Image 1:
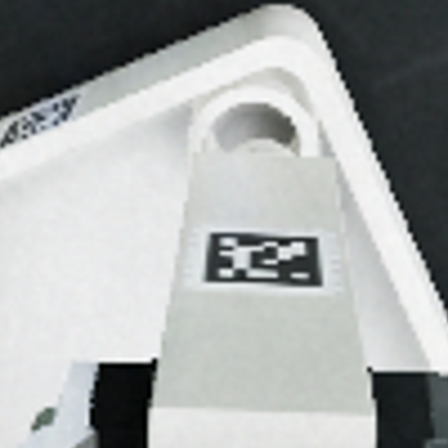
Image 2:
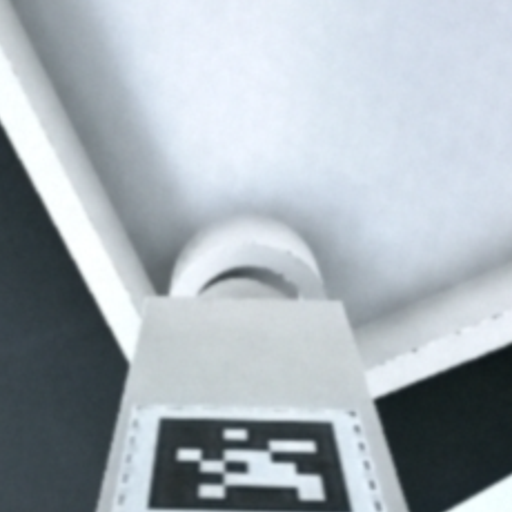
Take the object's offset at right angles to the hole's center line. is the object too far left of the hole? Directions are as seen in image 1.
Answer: no

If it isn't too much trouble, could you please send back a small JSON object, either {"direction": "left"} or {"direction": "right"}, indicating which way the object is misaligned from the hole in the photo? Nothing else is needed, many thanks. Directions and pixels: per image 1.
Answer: {"direction": "right"}

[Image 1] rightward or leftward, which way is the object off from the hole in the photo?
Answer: rightward

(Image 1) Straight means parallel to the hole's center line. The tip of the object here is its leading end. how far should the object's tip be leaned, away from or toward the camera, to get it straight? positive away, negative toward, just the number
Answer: -3°

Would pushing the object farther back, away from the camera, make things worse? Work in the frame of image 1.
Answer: Yes

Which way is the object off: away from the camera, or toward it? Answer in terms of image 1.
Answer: away
